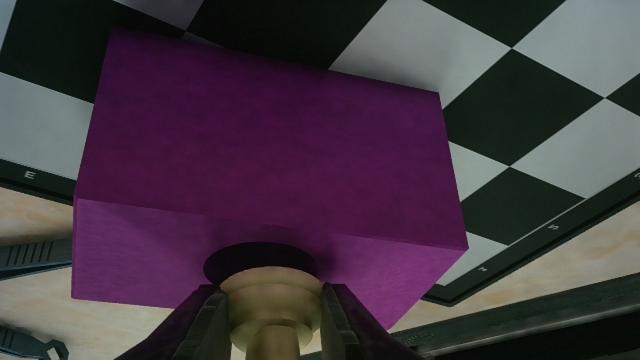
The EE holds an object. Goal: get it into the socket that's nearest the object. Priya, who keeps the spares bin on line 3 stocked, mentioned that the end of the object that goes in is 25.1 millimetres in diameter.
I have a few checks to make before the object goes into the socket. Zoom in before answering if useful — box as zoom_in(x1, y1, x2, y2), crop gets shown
zoom_in(100, 80, 380, 360)
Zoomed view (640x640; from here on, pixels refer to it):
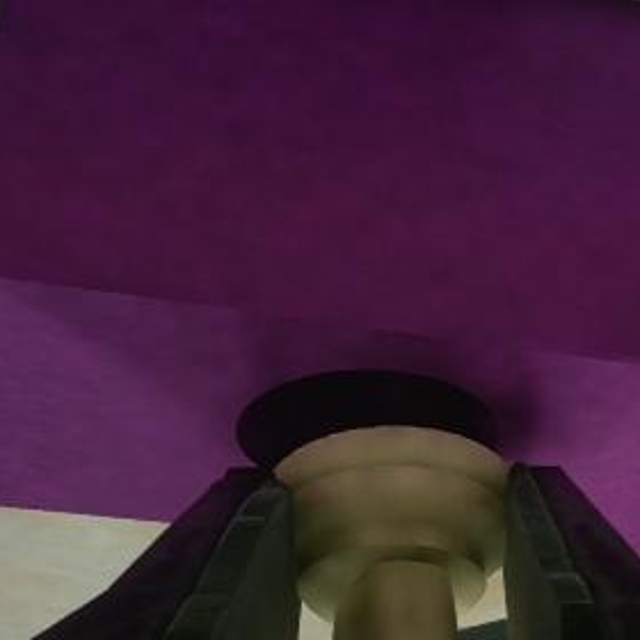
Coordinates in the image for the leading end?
(392,488)
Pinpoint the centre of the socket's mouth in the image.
(368,436)
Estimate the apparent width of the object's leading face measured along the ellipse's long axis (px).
253 px
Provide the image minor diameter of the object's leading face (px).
123 px
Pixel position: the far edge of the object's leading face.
(390,546)
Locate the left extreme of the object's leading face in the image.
(264,489)
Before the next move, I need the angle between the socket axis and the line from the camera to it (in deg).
62°
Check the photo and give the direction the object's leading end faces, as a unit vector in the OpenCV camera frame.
[-0.05, -0.78, 0.62]
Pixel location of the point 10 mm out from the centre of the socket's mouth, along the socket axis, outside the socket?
(366,528)
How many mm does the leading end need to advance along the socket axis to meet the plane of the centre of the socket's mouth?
5.0 mm
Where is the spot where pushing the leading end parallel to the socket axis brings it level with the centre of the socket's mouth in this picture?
(392,444)
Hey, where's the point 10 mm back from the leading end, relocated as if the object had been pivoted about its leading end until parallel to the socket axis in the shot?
(391,584)
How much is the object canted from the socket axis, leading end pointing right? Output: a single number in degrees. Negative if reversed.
-1
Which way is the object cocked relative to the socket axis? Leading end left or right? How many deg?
left, 1°
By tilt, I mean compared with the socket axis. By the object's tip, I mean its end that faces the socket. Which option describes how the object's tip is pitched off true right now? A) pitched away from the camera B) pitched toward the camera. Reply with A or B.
A
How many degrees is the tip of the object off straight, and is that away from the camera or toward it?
3°, away from the camera
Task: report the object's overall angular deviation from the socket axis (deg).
3°
